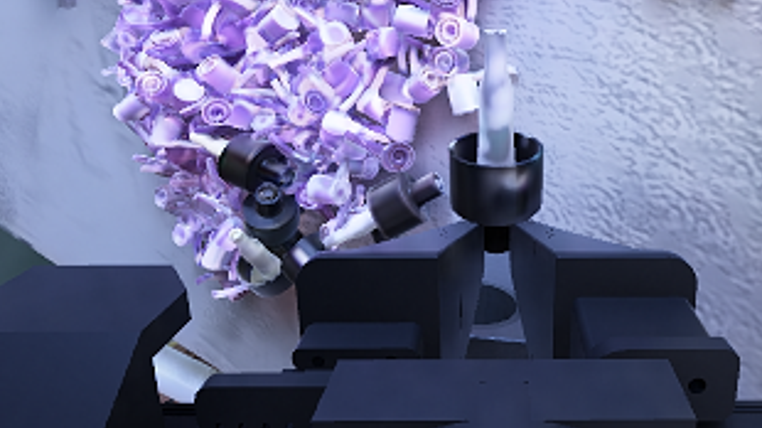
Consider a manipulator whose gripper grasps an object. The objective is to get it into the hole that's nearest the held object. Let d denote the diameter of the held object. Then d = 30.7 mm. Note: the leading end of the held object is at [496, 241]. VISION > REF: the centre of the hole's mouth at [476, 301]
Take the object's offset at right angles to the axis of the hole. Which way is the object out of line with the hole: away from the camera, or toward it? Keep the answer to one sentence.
It is out of line toward the camera.

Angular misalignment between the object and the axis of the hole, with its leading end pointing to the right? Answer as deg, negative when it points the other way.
6

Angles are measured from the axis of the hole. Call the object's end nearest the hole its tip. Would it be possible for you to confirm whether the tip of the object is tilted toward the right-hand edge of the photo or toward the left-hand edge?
It is tilted toward the right-hand edge.

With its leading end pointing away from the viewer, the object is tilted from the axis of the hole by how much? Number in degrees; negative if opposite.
14

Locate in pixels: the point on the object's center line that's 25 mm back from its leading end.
[496, 175]

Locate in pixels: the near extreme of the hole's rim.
[473, 324]

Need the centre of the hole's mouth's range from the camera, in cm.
19.3 cm

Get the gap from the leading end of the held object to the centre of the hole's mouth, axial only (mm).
30.0

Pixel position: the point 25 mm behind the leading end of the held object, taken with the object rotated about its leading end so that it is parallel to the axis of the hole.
[504, 170]

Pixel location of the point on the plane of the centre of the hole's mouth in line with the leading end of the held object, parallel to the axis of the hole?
[487, 326]

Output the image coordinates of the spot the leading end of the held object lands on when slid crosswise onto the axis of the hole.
[484, 225]
